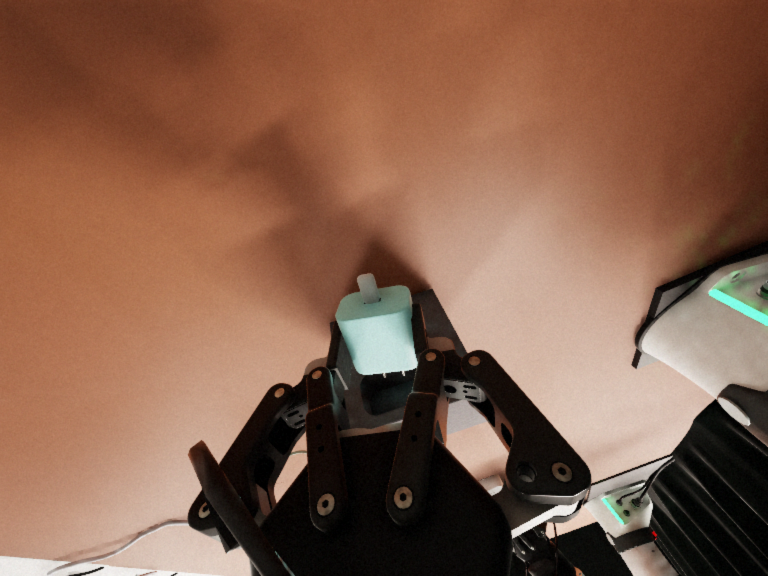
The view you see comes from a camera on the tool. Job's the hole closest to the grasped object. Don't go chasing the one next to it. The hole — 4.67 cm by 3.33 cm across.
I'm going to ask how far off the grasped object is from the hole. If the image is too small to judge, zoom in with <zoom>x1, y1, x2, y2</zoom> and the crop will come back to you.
<zoom>270, 210, 530, 470</zoom>
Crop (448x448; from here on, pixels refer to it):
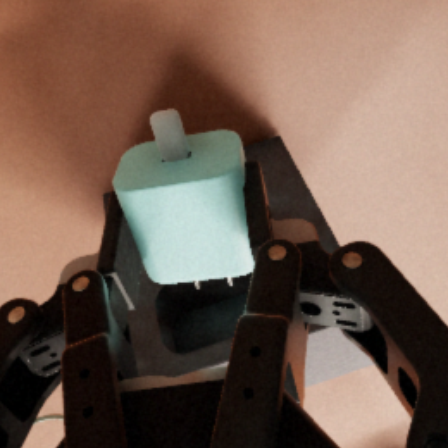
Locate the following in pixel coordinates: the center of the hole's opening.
(212, 303)
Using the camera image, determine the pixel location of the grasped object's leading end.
(214, 281)
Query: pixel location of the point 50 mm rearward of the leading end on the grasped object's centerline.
(182, 175)
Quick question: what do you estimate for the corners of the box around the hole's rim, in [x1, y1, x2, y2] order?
[155, 259, 272, 353]
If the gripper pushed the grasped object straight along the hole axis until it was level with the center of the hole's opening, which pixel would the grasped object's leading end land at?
(223, 304)
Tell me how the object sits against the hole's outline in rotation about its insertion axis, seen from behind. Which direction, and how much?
Clockwise, 15 degrees
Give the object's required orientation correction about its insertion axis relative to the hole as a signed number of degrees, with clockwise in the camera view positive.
-15°
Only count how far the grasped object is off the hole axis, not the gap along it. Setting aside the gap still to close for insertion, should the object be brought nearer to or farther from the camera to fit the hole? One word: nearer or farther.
farther
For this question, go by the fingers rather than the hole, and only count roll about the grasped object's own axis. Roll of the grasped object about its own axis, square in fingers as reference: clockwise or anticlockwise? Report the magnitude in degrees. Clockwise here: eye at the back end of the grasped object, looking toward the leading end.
Clockwise, 3°
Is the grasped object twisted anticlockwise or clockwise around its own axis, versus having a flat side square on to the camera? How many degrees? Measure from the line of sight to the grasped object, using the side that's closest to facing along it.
Clockwise, 16°
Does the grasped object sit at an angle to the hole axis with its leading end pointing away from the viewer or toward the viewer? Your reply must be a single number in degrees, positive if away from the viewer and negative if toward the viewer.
-12
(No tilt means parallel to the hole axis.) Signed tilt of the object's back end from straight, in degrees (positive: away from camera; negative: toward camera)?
+12°
